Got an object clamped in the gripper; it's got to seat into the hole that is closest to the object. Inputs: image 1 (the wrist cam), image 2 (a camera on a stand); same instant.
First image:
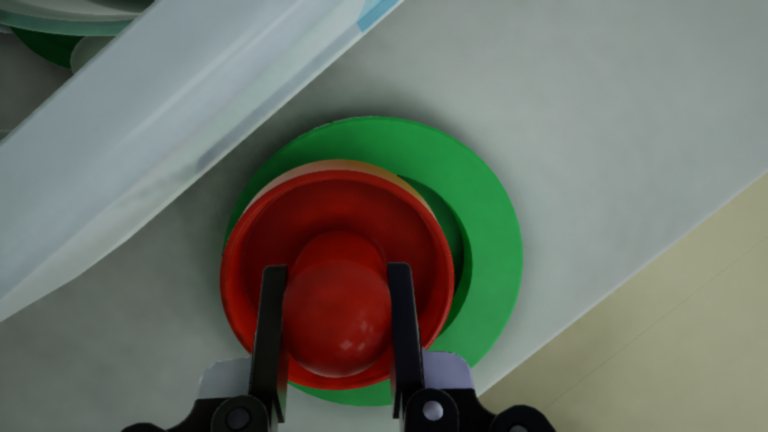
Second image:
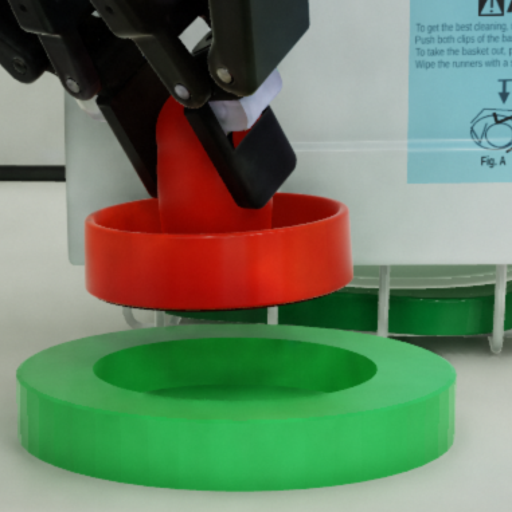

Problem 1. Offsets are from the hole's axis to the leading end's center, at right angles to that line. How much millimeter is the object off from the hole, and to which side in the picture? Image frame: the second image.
4.3 mm to the left
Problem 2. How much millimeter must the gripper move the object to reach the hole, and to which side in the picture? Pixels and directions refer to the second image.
4.3 mm to the right
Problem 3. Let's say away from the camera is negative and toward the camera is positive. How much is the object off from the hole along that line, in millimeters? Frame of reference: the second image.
-16.2 mm
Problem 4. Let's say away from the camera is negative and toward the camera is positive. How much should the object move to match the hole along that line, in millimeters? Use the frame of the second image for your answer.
+16.2 mm
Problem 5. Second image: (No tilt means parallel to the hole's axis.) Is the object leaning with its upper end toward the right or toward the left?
Its upper end is leaning toward the left.
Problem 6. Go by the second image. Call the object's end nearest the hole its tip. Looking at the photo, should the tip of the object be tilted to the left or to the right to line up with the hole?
To the left.
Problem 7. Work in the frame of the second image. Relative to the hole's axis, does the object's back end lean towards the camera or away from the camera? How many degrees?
Towards, 1°
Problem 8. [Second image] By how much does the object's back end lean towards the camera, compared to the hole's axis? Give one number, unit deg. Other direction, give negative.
1
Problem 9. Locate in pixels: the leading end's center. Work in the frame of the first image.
(339, 265)
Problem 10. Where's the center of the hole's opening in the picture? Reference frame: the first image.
(376, 270)
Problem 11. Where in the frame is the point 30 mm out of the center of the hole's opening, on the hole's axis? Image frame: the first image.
(382, 297)
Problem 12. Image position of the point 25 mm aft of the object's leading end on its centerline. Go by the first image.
(338, 292)
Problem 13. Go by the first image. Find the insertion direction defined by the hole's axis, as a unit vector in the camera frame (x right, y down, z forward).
[-0.09, -0.20, 0.98]
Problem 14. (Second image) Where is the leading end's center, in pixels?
(218, 284)
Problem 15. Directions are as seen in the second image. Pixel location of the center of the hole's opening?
(234, 366)
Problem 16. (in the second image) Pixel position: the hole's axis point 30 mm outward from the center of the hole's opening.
(234, 258)
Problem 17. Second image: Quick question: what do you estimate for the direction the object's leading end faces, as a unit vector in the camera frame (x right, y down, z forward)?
[0.06, 0.97, 0.23]
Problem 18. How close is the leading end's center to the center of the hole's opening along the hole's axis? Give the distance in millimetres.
19.9 mm
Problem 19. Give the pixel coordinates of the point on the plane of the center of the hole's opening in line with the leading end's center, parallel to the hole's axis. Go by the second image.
(218, 354)
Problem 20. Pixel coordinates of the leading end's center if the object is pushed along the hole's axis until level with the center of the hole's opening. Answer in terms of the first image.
(339, 250)
